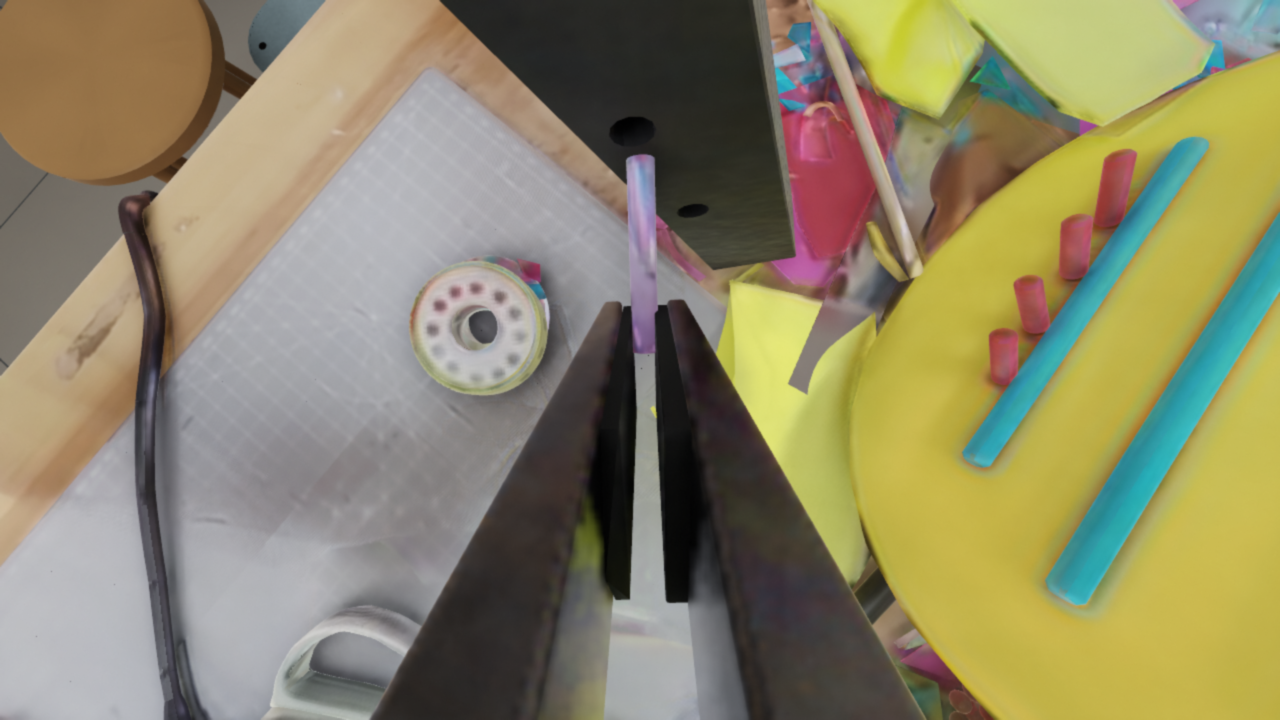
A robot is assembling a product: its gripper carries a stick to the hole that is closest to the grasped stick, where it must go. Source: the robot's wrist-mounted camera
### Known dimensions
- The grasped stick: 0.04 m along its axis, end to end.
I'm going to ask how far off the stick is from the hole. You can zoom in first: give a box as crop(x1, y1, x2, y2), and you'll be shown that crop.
crop(510, 70, 790, 350)
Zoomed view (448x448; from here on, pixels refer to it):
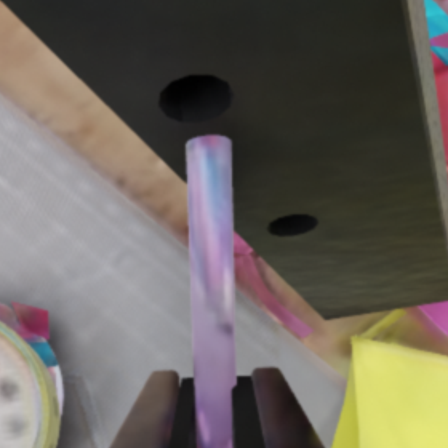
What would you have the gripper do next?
Tilt the stick's rear end 11° toward the viewer, pivoting on its leading end. Move the stick 1 mm to the left and 4 mm toward the viewer. Then guide it straight in.
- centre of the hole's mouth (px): [195, 100]
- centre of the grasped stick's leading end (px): [208, 142]
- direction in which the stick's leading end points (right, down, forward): [-0.03, -0.99, -0.14]
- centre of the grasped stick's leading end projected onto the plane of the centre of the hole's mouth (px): [207, 117]
